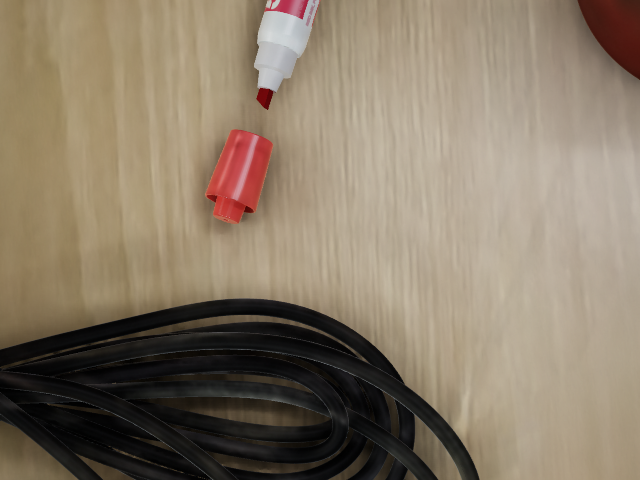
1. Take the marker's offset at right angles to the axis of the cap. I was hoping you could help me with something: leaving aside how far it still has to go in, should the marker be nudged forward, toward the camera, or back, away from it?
back
